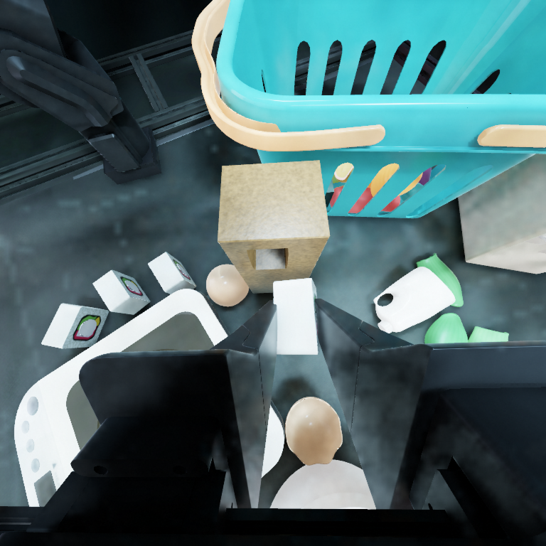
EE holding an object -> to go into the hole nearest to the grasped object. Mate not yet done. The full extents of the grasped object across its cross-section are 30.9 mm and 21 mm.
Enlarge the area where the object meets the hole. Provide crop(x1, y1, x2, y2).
crop(220, 190, 410, 380)
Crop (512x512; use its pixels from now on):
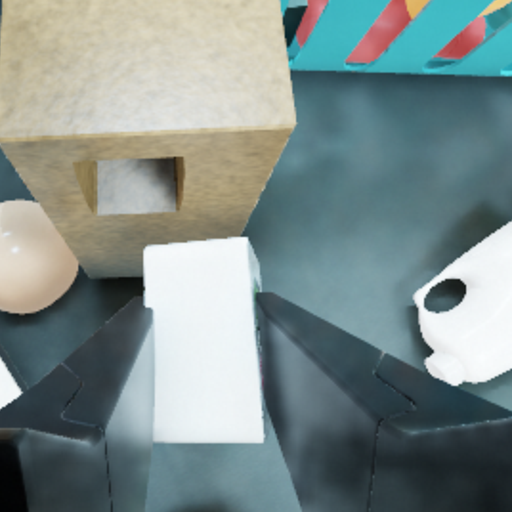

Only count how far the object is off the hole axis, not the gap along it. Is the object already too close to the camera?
No

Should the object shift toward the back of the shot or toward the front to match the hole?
Toward the front

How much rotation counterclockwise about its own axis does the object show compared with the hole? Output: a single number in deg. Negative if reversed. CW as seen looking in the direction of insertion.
+14

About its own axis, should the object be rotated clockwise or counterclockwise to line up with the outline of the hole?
clockwise

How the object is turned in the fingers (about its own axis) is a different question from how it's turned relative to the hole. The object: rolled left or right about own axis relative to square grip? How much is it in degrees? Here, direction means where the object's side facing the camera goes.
left, 13°

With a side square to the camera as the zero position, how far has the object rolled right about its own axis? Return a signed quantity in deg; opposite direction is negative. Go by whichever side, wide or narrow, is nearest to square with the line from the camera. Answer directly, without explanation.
-9
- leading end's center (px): (206, 254)
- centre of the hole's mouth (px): (132, 189)
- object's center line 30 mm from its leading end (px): (216, 399)
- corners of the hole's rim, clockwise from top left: (69, 161), (186, 156), (181, 211), (92, 215)
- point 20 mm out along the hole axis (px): (135, 278)
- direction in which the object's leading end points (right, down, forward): [-0.03, -0.97, 0.26]
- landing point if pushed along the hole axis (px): (202, 191)
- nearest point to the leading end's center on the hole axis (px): (134, 254)
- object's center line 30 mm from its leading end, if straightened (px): (217, 400)
